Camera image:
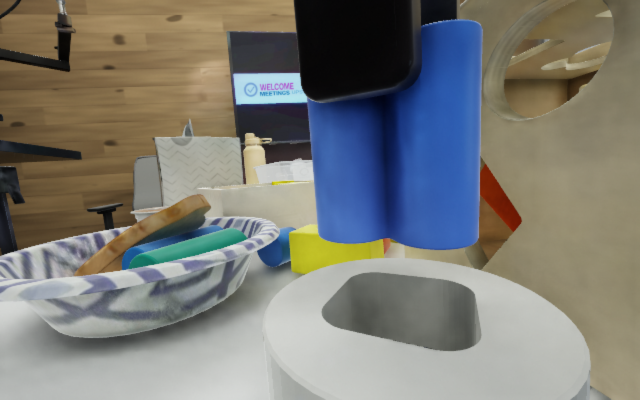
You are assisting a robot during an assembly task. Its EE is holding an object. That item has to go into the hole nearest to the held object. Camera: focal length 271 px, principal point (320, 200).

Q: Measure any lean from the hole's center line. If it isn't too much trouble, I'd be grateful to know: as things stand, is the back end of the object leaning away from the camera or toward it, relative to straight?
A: Toward
